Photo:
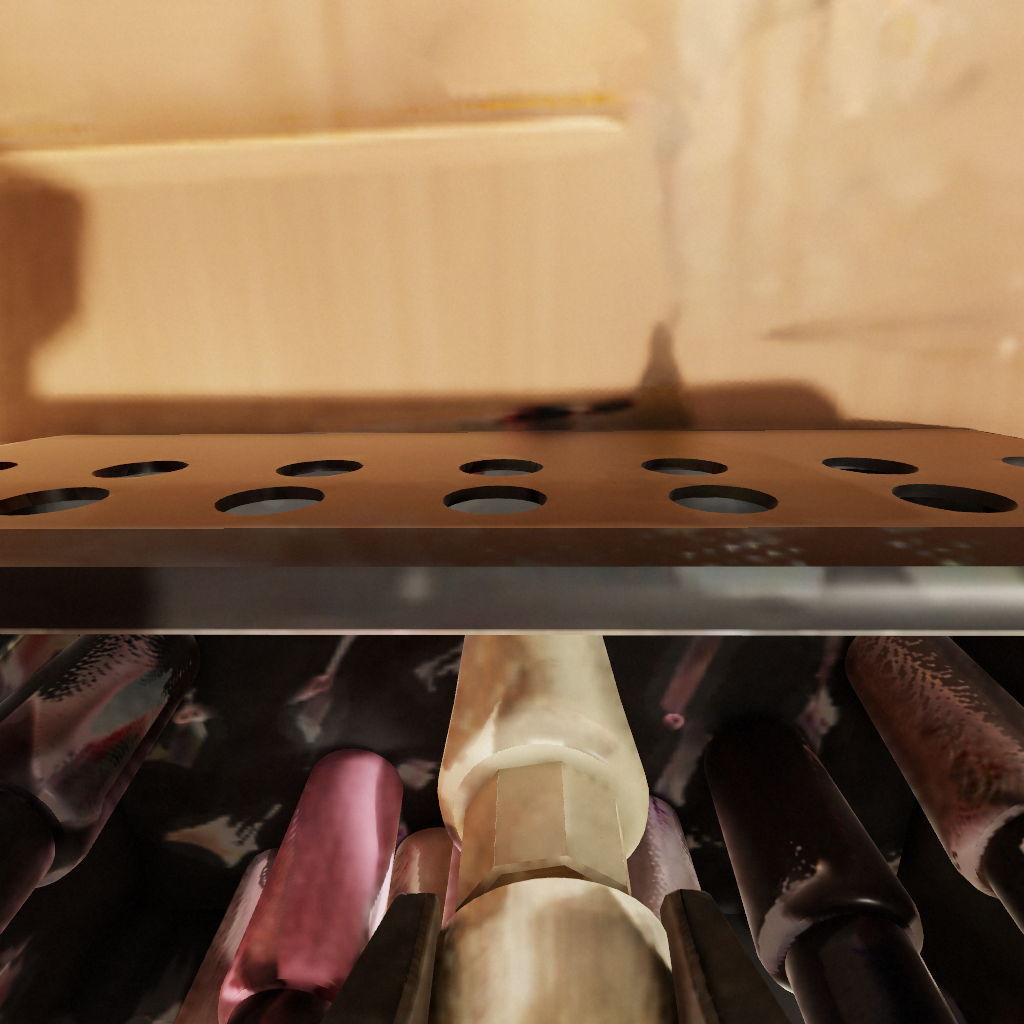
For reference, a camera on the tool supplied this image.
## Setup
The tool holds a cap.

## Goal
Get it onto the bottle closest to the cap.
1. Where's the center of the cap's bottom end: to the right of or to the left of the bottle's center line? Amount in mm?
Right, 0.3 mm
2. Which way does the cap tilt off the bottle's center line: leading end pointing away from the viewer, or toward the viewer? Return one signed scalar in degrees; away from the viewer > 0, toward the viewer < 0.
-3
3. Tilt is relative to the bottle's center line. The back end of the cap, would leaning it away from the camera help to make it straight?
No
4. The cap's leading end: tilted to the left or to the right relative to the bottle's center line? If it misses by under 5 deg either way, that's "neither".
neither
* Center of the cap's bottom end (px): [550, 953]
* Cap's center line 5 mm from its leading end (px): [551, 995]
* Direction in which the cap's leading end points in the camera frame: [0.02, -0.42, 0.91]
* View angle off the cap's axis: 55 deg
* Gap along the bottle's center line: 3.8 mm
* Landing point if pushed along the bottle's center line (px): [549, 925]
